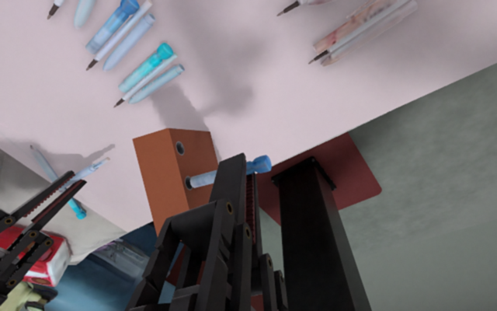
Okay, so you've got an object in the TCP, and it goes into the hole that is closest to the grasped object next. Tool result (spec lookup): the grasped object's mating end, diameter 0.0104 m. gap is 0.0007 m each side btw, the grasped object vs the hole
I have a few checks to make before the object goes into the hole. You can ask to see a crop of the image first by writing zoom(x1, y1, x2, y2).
zoom(160, 110, 260, 210)
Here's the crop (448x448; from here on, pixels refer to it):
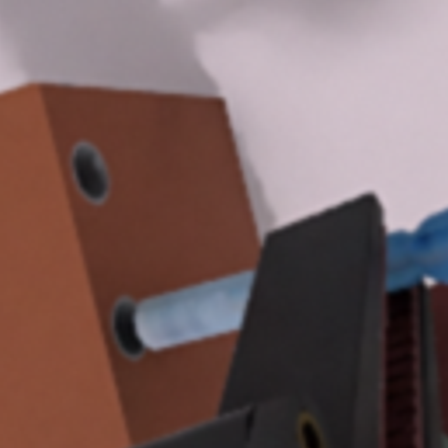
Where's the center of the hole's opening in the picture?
(130, 328)
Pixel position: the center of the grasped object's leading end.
(151, 324)
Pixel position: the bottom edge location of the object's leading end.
(157, 349)
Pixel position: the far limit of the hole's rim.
(144, 324)
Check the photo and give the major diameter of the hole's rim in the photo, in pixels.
56 px
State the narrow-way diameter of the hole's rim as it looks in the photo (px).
29 px
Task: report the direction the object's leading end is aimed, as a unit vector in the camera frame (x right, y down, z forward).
[-0.89, 0.25, 0.37]
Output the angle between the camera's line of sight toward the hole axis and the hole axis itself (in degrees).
60°
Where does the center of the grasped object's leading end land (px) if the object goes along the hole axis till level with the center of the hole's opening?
(124, 330)
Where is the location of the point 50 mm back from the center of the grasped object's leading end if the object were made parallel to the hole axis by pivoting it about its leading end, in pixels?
(378, 272)
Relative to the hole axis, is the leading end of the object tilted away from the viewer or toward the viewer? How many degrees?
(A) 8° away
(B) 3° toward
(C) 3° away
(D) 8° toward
A
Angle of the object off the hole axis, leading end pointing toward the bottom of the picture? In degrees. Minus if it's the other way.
+1
